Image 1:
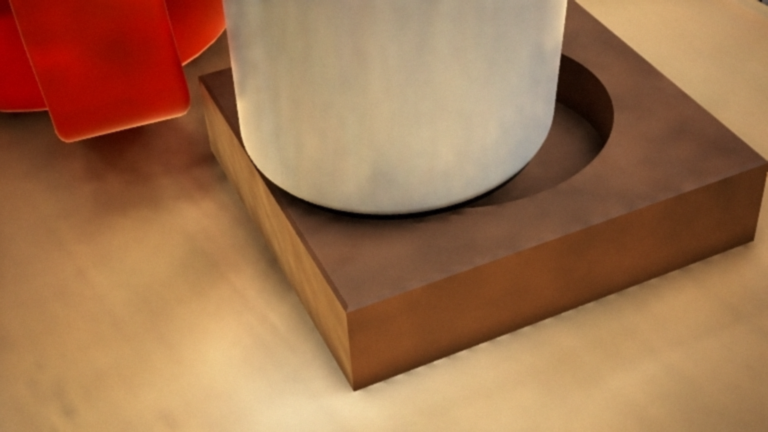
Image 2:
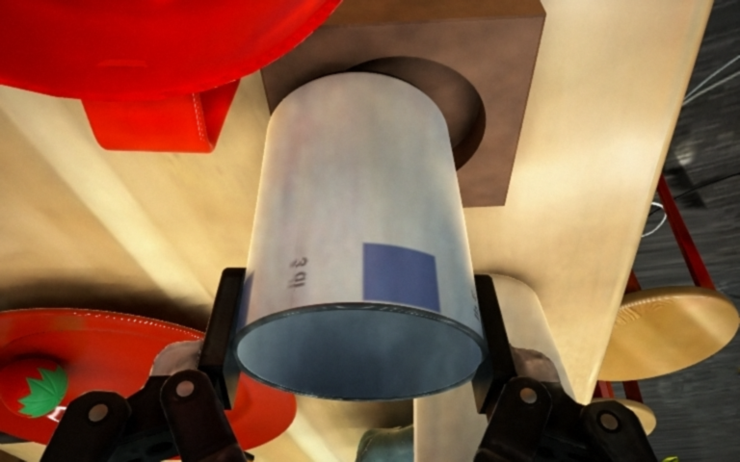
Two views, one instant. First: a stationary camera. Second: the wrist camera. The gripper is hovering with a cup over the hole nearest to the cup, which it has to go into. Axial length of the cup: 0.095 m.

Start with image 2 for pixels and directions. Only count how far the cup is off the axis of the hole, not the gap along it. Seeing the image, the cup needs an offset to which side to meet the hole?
The right
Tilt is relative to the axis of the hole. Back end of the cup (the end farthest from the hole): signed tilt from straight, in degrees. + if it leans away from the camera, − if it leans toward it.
4°
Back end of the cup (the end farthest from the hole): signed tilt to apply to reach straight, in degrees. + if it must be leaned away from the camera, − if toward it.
-4°
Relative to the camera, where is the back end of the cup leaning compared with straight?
Away from the camera
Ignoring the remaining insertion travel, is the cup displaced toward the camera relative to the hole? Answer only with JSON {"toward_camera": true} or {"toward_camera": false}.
{"toward_camera": true}
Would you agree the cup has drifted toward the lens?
Yes
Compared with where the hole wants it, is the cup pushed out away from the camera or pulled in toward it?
Pulled in
